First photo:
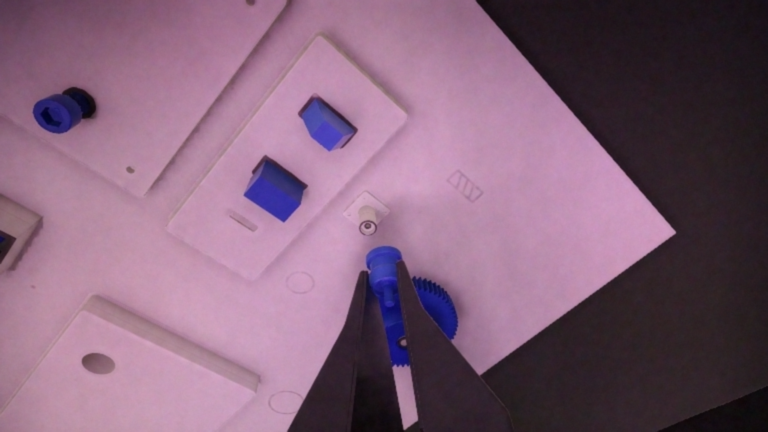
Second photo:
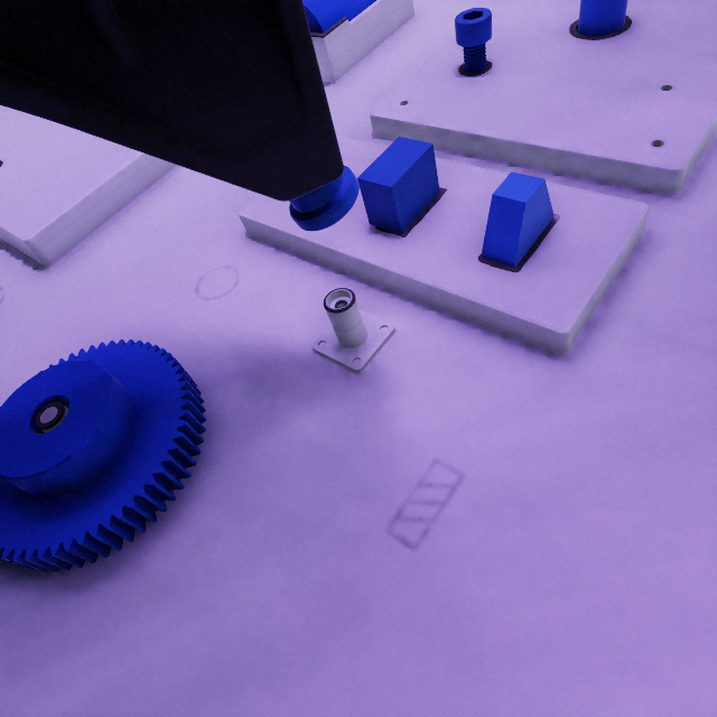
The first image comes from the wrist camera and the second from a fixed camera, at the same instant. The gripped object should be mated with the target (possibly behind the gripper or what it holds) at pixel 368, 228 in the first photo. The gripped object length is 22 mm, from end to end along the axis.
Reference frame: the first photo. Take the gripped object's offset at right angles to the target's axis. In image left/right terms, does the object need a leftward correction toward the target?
Yes
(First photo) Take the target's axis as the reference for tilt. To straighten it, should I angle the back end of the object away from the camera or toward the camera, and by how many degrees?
Toward the camera, 17 degrees
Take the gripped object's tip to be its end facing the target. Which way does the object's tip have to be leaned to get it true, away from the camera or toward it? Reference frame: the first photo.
Away
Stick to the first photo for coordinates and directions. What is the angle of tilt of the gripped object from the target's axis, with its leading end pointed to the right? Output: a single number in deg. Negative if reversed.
-1
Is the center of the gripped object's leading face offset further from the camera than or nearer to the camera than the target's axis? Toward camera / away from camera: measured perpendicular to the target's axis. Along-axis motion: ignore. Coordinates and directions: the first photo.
Nearer
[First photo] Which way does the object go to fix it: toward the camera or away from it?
Away from the camera, 5.3 mm.
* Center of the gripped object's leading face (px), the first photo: [383, 256]
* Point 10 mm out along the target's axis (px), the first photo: [369, 240]
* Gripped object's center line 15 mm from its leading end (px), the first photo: [387, 287]
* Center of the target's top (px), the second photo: [338, 299]
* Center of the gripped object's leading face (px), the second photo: [328, 203]
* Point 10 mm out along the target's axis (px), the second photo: [328, 270]
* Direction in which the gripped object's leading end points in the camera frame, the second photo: [0.49, 0.48, 0.73]
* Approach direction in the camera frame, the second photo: [0.22, 0.59, 0.77]
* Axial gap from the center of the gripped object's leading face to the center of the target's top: 31.2 mm
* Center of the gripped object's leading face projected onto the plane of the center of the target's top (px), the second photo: [362, 308]
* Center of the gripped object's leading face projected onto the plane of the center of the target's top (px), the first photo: [378, 217]
